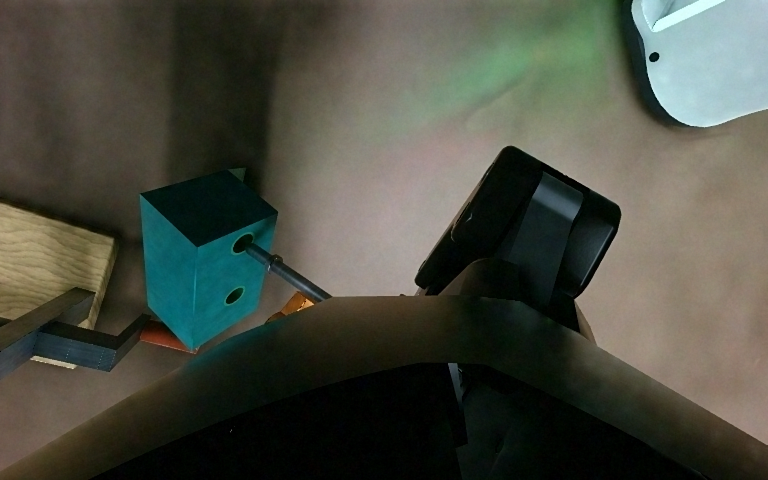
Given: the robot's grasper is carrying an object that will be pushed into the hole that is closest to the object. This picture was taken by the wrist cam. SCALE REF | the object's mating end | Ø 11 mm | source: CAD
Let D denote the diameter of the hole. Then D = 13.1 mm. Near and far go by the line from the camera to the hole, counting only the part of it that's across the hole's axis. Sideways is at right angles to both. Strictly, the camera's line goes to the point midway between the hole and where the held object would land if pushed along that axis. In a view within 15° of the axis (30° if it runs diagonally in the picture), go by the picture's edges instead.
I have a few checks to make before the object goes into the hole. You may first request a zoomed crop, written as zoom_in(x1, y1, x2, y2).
zoom_in(210, 210, 310, 310)
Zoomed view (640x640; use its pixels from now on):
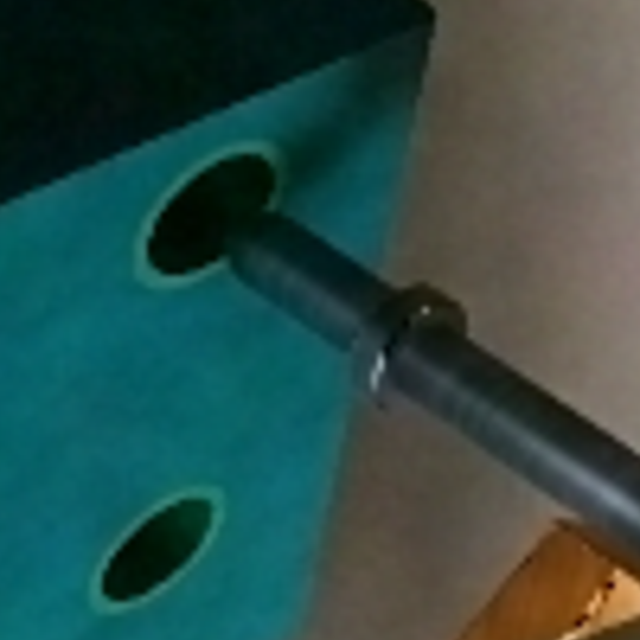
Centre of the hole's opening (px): (211, 215)
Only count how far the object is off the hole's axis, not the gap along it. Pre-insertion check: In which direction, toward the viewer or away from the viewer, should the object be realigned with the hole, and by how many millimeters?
Toward the viewer, 3.5 mm
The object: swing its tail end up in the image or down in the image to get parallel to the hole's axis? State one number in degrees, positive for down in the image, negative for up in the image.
6
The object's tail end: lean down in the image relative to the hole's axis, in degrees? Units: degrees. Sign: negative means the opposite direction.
-6
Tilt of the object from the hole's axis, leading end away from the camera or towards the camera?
Away
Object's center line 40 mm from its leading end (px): (580, 466)
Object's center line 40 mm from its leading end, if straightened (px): (562, 517)
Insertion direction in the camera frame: [-0.76, -0.59, 0.26]
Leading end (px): (242, 233)
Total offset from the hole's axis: 3.6 mm
